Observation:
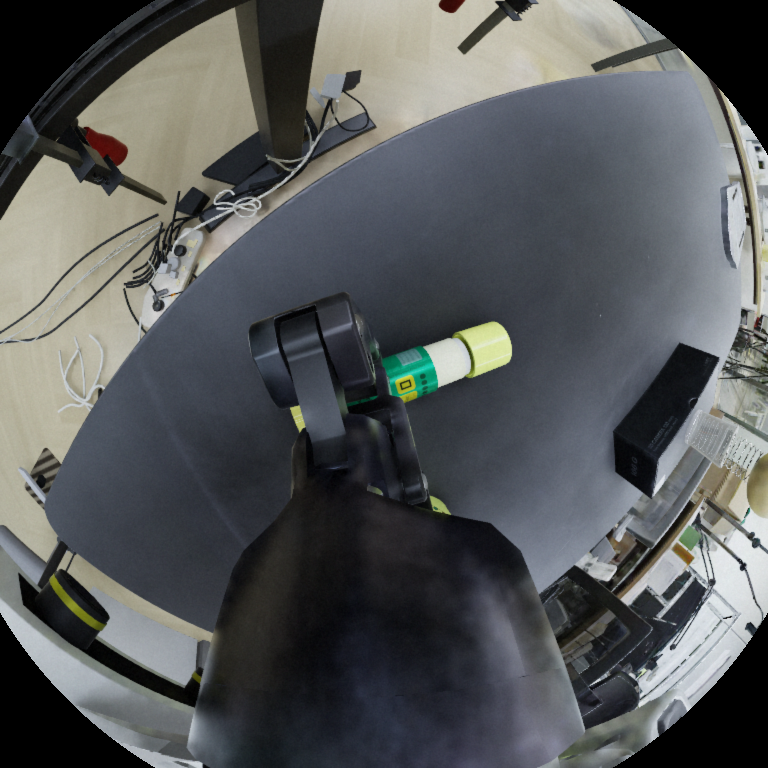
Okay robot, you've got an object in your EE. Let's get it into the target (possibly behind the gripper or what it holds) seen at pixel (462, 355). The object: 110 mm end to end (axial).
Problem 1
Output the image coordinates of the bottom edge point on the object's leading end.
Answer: (467, 373)
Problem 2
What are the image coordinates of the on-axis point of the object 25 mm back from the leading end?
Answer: (426, 368)
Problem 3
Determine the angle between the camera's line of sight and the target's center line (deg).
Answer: 66°
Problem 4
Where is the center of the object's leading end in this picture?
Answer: (461, 355)
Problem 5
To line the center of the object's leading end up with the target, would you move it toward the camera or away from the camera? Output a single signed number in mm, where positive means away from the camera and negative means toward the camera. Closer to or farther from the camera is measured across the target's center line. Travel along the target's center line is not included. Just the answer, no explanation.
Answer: -1.6
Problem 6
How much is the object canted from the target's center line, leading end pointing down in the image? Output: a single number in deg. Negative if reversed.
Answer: -1
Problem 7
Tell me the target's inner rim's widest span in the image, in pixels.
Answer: 43 px
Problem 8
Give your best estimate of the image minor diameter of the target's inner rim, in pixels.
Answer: 17 px
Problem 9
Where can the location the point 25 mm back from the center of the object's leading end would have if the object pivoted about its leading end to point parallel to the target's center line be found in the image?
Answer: (426, 368)
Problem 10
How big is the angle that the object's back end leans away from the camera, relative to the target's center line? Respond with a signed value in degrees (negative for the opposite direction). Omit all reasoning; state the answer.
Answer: -1
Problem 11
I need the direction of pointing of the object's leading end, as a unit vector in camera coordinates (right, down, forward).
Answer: [0.93, -0.34, 0.16]
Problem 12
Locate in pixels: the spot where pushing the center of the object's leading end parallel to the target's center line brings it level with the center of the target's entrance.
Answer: (461, 355)
